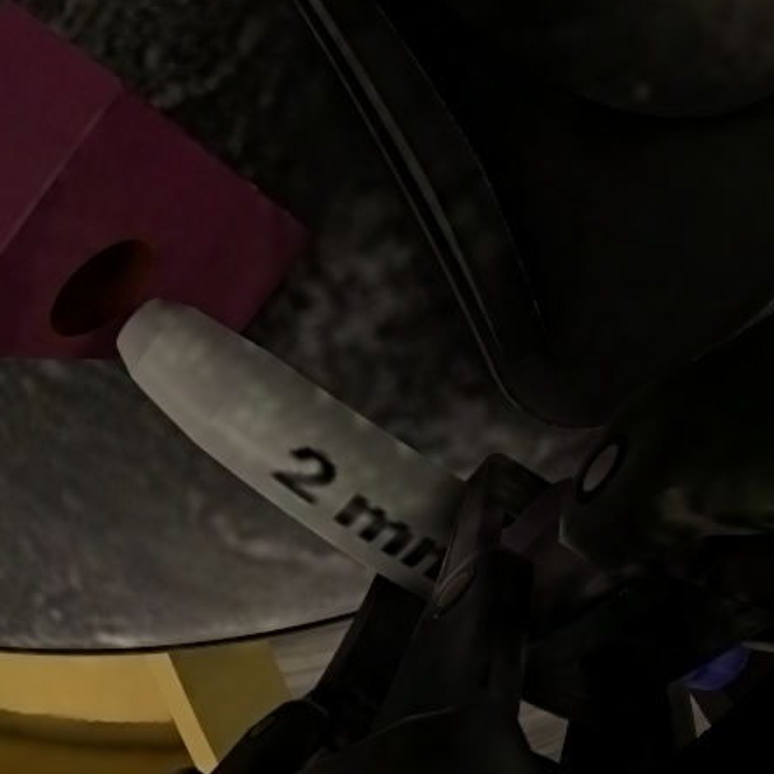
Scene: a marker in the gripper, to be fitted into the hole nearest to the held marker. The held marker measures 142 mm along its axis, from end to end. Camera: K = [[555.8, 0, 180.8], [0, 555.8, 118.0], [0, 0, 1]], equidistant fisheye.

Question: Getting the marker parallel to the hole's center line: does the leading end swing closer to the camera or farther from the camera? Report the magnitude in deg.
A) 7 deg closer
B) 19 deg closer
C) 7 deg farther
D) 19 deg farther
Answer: C
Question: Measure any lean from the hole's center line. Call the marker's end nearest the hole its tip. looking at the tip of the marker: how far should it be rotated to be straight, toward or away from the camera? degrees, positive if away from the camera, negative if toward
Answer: +7°
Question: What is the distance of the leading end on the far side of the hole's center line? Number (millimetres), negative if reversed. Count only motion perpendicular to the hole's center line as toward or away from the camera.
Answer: 3
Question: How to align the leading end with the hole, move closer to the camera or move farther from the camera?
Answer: Closer
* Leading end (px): (136, 321)
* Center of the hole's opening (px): (103, 290)
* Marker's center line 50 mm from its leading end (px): (384, 499)
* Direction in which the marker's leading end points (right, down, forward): [-0.77, -0.48, 0.42]
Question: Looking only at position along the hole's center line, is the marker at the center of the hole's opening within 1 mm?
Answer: No
